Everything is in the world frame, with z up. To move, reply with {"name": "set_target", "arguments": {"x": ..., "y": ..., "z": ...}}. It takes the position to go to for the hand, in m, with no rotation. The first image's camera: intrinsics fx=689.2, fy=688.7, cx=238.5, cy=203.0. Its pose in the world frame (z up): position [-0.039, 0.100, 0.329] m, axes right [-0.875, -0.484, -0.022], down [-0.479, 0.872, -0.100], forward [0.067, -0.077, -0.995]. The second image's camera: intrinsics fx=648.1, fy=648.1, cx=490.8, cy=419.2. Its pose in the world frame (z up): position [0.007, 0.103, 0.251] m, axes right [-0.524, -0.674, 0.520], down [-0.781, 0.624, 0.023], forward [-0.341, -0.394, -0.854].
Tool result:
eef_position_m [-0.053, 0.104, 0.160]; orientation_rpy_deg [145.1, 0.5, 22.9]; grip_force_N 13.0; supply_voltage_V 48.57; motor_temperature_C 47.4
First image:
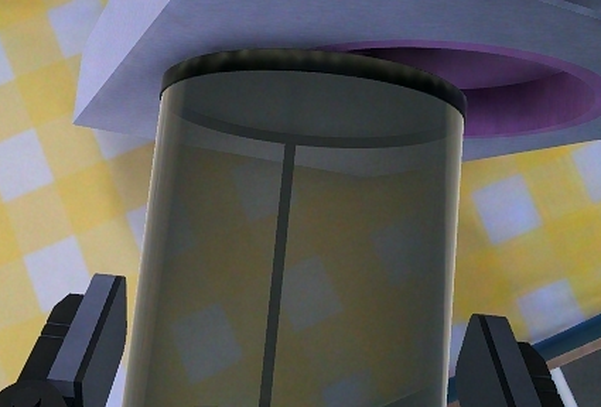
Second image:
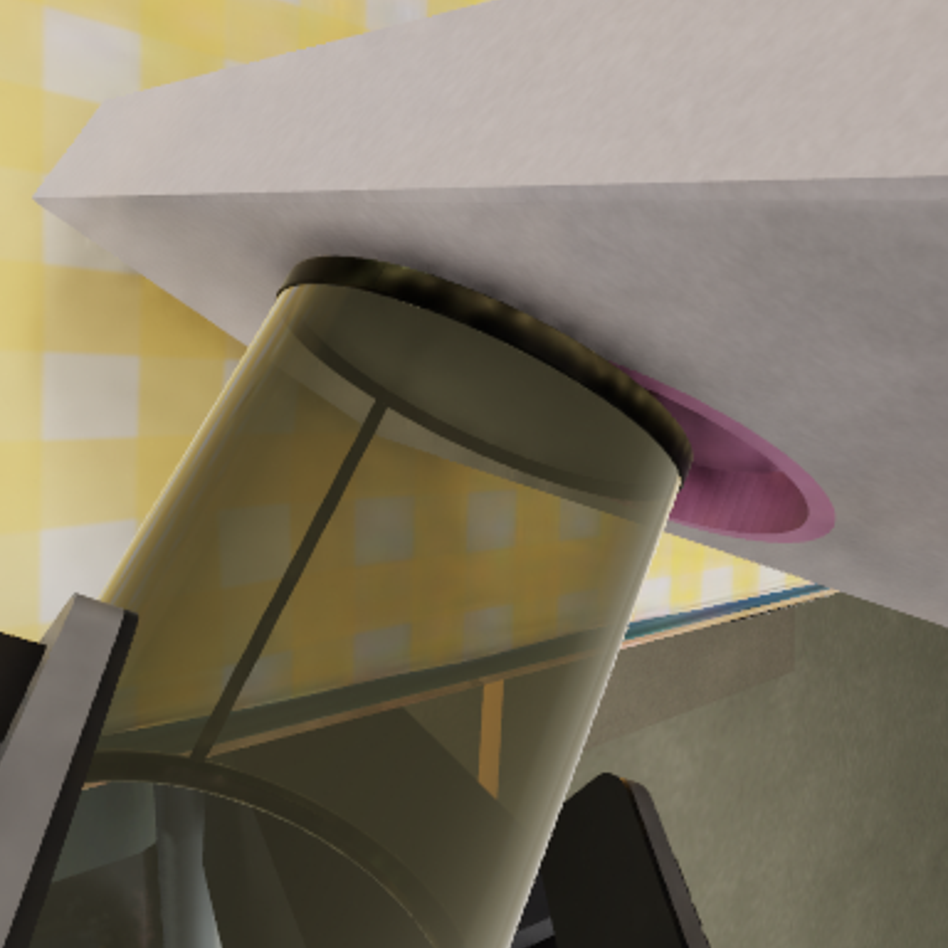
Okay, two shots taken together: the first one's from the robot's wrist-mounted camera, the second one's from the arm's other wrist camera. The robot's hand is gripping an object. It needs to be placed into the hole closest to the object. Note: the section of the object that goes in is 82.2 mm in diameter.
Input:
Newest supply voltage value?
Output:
48.57 V
